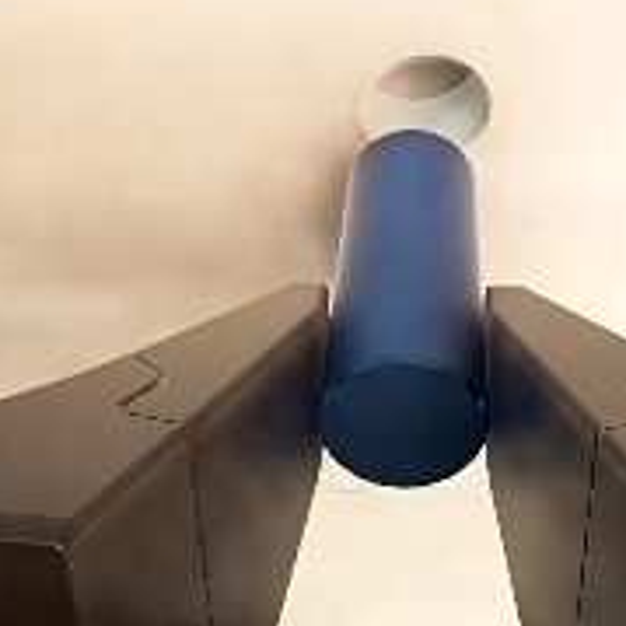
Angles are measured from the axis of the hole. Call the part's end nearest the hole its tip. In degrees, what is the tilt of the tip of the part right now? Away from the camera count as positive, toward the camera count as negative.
+12.4°

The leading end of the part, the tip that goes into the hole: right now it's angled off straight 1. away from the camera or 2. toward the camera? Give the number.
1

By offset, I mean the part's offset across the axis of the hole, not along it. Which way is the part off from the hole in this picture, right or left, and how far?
Left, 2.9 mm

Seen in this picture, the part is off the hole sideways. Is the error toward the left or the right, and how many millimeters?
Toward the left, 2.9 mm

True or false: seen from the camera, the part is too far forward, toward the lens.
False

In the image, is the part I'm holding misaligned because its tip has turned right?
Yes

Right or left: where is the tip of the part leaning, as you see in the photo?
right
